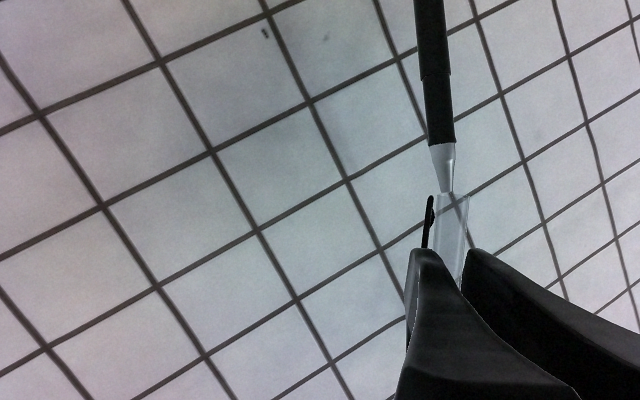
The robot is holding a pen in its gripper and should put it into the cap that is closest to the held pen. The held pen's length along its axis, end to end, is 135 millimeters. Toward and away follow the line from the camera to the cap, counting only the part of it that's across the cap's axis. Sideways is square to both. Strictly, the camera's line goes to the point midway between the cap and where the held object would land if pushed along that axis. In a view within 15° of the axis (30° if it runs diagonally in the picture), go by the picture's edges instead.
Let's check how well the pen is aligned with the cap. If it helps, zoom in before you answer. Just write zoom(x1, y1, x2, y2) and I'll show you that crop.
zoom(380, 100, 520, 240)
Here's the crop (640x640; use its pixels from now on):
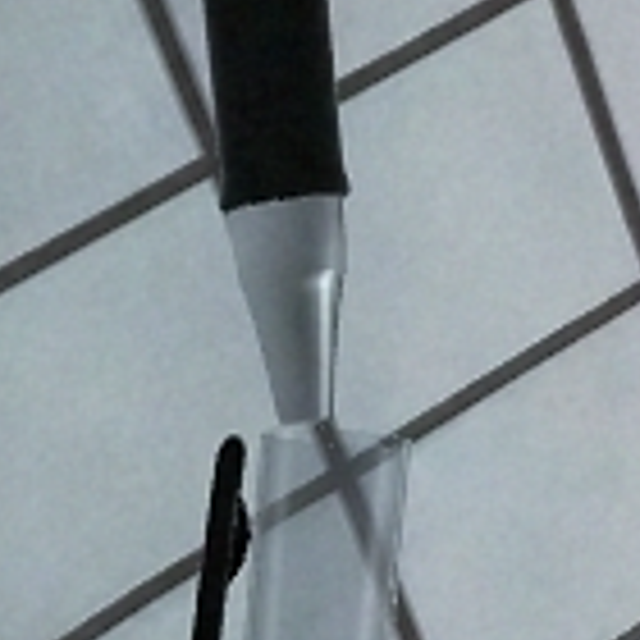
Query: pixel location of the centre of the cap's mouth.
(335, 436)
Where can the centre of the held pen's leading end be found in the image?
(306, 424)
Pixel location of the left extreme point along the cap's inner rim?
(265, 431)
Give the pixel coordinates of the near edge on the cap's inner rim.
(334, 444)
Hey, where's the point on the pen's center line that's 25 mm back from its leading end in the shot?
(270, 65)
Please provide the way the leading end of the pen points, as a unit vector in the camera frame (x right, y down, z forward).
[0.10, 1.00, 0.00]
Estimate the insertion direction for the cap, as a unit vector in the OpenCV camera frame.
[-0.04, 0.99, 0.15]
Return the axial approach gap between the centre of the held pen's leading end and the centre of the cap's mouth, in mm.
0.6 mm
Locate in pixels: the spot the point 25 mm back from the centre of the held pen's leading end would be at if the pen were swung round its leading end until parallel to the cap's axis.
(339, 54)
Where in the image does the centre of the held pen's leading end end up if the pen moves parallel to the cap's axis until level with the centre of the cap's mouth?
(305, 432)
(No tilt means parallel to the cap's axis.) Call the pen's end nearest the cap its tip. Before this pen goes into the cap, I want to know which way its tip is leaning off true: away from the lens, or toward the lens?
Toward the lens
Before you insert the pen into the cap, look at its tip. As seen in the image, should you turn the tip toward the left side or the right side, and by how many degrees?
The left side, 10 degrees
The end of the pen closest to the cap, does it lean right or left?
It leans right.
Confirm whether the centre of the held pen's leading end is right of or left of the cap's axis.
Left
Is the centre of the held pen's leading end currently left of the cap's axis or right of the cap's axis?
Left
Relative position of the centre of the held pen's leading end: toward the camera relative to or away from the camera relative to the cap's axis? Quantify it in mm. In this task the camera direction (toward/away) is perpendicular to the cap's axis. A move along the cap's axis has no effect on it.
Hard to tell from this view: somewhere between 1.0 mm toward and 11.0 mm away. A closer look or another angle would help.
